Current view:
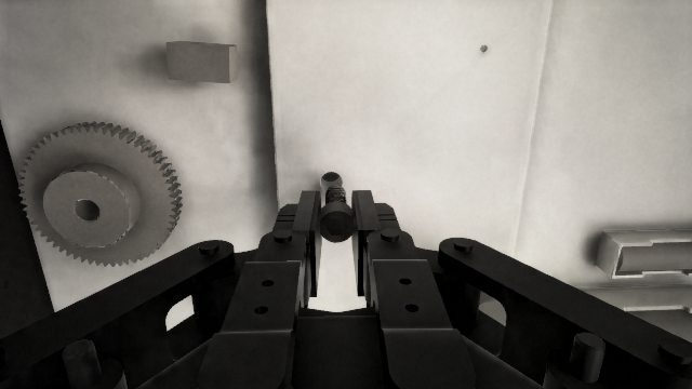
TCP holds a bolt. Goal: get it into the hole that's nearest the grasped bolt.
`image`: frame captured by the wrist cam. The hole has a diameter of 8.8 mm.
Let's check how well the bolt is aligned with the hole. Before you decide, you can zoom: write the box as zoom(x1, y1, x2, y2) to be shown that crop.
zoom(280, 150, 390, 260)
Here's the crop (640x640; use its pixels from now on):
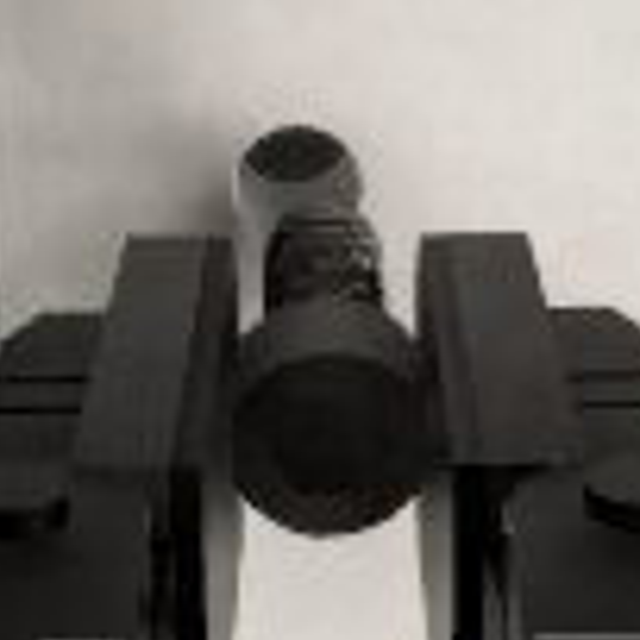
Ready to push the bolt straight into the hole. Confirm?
Not yet. Tilt the bolt's rear end 3° to the near side, pivoting on its leading end. Shift the bolt 1 mm left and 3 mm to the near side. Then push it straight in.
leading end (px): [323, 255]
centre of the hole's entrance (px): [296, 187]
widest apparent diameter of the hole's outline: 126 px
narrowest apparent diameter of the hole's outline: 116 px
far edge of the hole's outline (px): [302, 246]
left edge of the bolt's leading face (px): [264, 259]
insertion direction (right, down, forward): [-0.06, -0.36, 0.93]
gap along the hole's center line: 6 mm
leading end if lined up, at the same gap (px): [298, 215]
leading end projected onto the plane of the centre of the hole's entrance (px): [320, 226]
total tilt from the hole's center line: 3°
